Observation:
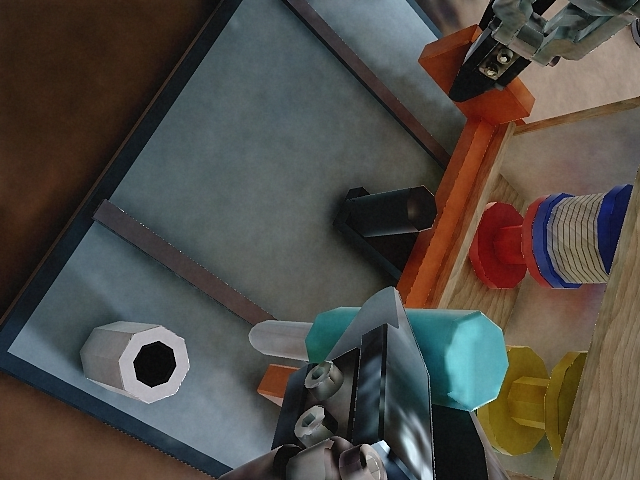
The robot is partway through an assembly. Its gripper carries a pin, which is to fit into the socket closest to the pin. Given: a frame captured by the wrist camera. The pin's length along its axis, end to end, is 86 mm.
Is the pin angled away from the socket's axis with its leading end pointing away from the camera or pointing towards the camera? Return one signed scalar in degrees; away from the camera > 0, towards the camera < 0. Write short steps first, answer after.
Leading end at [256, 335]
50 mm back along its center line: [359, 347]
If it were straight, that would be at [370, 347]
The difference has a component of 11.0 px towards the camera
At about 3.25 px/mm, that's 11.0 / 3.25 = 3.4 mm
Its back end leans asin(3.4 / 50) = 4° that way, so its leading end points away from the camera
So: 4

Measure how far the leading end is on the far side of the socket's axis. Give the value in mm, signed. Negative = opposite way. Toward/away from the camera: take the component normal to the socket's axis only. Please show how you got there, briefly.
Leading end at [256, 335], socket at [155, 364]
Gap along the axis ≈ 25.3 mm
Pushed straight in, it lands at [215, 331]
Its miss has a component of 52.9 px away from the camera
Scale that way ≈ 2.89 px/mm
Offset = 52.9 / 2.89 = 18.3 mm
So: 18.3

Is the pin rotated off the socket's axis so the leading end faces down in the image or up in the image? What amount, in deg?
1 degree up

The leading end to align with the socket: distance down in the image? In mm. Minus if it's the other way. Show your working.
Leading end at [256, 335], socket at [155, 364]
Gap along the axis ≈ 25.3 mm
Pushed straight in, it lands at [215, 331]
Its miss has a component of 40.9 px up in the image
Scale that way ≈ 3.23 px/mm
Offset = 40.9 / 3.23 = 12.7 mm
So: 12.7

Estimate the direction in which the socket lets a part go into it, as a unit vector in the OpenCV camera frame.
[-0.61, 0.07, 0.79]

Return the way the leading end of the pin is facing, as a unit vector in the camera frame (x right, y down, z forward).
[-0.55, 0.07, 0.83]

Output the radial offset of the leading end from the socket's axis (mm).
22.3
